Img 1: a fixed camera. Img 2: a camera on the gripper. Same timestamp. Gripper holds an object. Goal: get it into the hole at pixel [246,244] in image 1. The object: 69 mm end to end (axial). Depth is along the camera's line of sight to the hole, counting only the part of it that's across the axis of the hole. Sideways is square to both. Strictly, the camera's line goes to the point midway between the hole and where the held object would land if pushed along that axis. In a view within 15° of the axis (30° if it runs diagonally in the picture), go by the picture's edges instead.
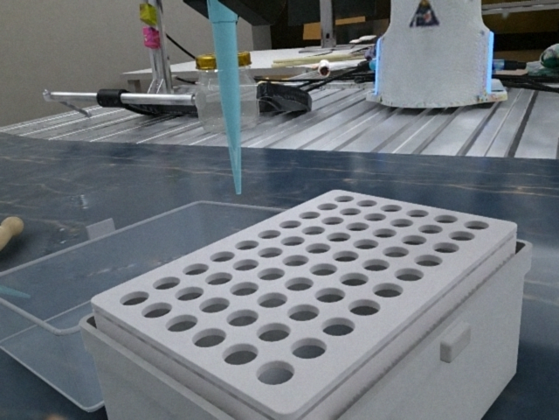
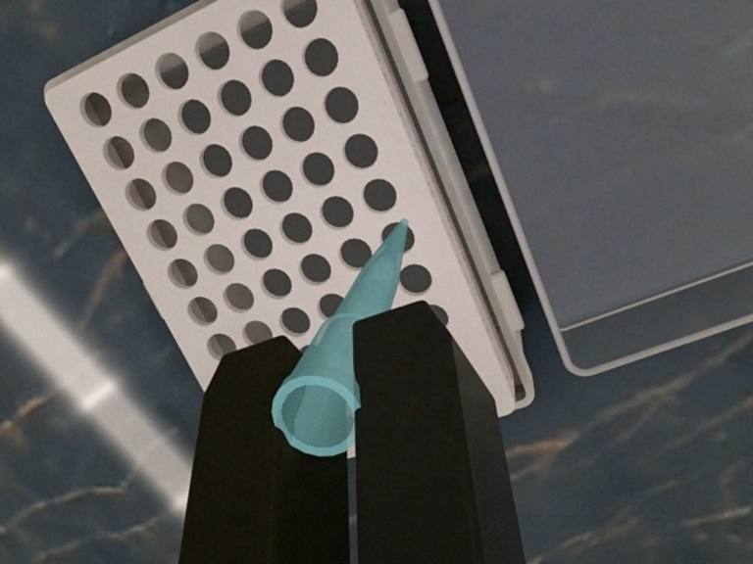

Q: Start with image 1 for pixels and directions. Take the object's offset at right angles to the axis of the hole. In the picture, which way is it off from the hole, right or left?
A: left

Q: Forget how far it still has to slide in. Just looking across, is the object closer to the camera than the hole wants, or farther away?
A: farther away

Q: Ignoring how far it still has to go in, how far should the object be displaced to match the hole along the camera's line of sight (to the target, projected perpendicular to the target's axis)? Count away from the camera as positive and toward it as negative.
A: -7.6 mm
